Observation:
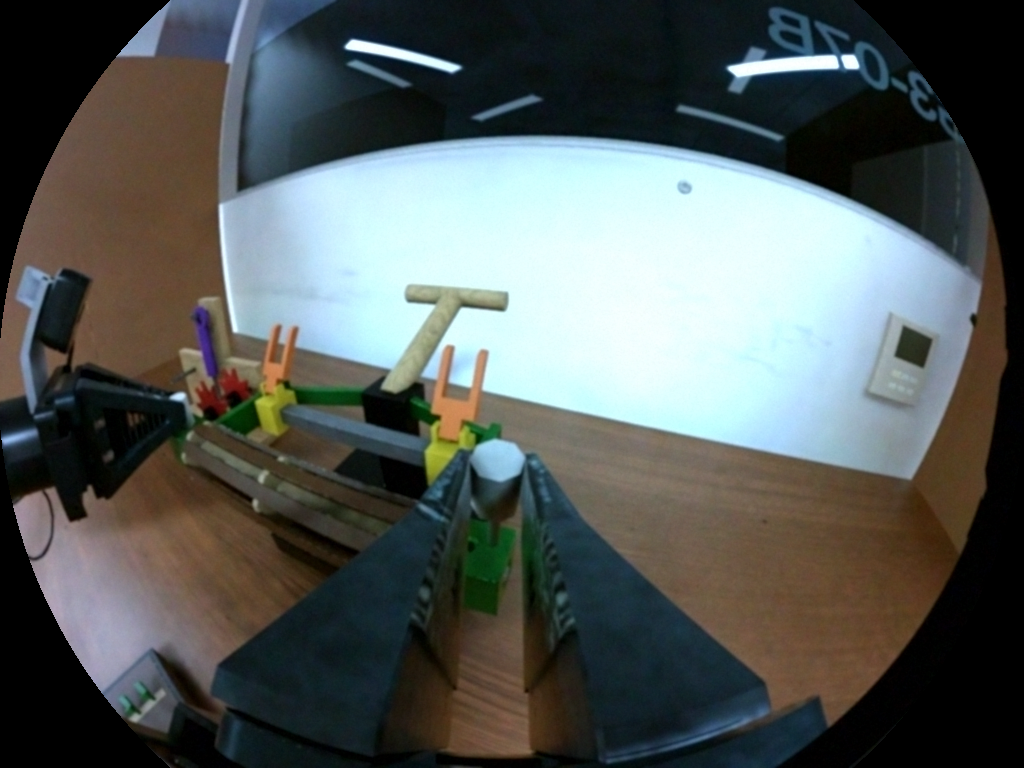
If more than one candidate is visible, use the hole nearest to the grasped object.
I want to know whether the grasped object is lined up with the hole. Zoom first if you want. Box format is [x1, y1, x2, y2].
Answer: [440, 450, 560, 570]
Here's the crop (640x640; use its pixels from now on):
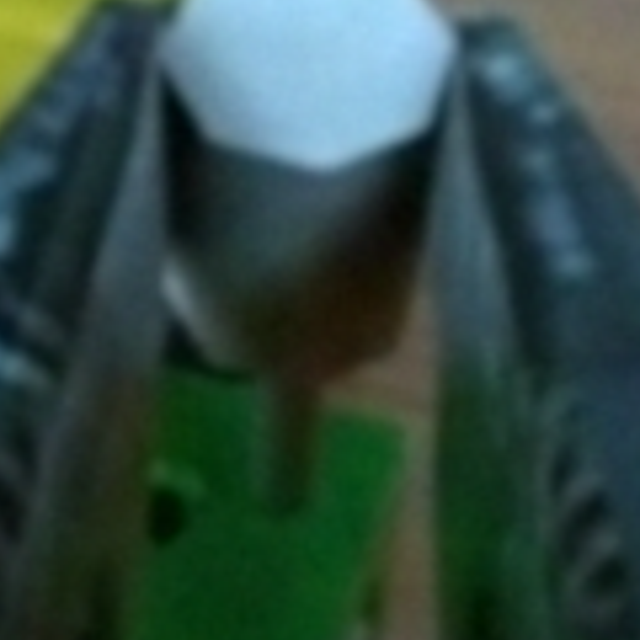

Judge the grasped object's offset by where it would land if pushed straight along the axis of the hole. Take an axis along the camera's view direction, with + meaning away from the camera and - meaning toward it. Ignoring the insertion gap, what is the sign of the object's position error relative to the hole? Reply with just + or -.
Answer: -

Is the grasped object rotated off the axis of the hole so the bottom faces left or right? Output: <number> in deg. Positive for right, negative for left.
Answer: 0

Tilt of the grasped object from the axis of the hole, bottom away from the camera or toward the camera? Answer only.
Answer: away

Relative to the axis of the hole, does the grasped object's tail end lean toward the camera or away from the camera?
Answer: toward

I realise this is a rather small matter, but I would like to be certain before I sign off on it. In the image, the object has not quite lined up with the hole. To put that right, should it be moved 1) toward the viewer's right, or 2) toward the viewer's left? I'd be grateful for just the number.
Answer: 2

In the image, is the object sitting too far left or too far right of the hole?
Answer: Right
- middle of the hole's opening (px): (155, 505)
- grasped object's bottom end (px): (283, 515)
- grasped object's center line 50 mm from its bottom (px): (305, 96)
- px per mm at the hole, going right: 13.5
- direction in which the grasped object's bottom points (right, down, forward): [-0.06, 0.79, 0.62]
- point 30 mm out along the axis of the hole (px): (147, 217)
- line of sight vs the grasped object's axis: 26°
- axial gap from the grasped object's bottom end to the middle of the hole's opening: 2.6 mm
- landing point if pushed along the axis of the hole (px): (282, 536)
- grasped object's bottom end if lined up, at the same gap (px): (155, 484)
